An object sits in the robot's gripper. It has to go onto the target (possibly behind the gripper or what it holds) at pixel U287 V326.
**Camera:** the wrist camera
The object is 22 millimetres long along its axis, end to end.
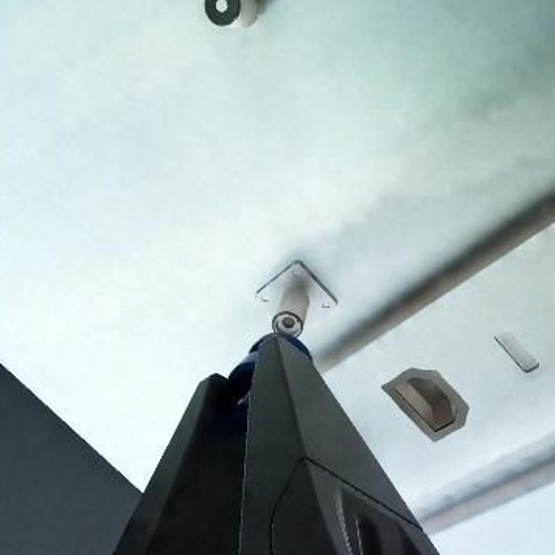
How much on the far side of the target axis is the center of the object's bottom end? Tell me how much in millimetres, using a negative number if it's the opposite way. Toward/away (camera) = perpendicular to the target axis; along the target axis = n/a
-5

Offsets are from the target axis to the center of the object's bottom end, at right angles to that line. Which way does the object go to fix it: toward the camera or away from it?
Away from the camera, 5 mm.

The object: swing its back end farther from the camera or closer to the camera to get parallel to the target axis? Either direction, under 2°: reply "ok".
farther

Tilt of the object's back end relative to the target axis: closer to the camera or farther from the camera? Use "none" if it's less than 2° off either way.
closer

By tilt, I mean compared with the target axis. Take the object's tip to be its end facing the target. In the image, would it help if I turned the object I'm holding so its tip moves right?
No

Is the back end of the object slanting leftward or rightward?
It slants leftward.
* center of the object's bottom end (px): (282, 362)
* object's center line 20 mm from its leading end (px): (247, 408)
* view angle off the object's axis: 31°
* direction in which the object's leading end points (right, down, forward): [0.36, -0.25, 0.90]

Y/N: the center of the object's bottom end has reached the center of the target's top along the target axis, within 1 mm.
no
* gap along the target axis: 23 mm
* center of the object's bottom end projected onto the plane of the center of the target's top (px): (296, 313)
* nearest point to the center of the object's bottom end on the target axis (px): (270, 377)
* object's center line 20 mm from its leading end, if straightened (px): (263, 423)
